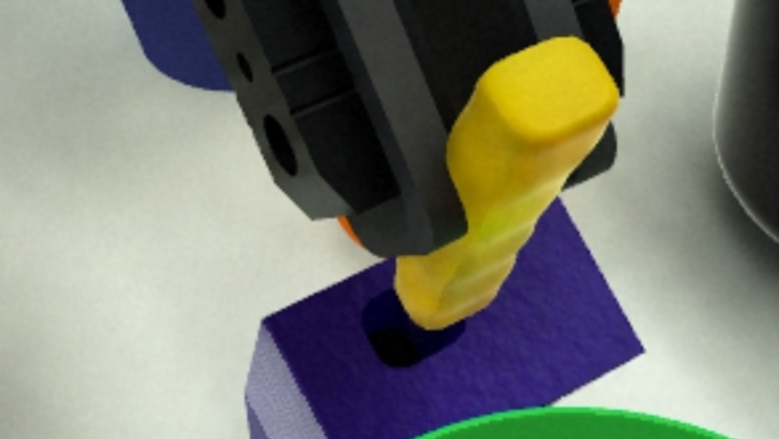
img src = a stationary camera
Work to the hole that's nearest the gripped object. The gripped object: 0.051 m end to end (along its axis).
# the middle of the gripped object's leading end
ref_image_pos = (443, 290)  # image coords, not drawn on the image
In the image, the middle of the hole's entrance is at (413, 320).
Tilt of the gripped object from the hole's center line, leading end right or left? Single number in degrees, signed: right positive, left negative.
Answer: +1

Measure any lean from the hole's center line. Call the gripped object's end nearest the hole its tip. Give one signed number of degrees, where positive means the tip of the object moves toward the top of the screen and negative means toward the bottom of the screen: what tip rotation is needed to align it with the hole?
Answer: 5

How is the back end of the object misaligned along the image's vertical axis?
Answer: Tilted up

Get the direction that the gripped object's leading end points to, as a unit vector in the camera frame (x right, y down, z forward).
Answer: [-0.23, 0.28, 0.93]

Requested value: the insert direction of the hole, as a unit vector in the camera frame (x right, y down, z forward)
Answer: [-0.25, 0.19, 0.95]

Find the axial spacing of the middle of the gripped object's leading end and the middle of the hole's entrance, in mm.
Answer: 13.3 mm

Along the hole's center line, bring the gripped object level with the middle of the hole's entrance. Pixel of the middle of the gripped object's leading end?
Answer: (423, 316)

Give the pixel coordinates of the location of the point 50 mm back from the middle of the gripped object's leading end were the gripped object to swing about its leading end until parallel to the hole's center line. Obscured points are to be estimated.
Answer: (561, 137)
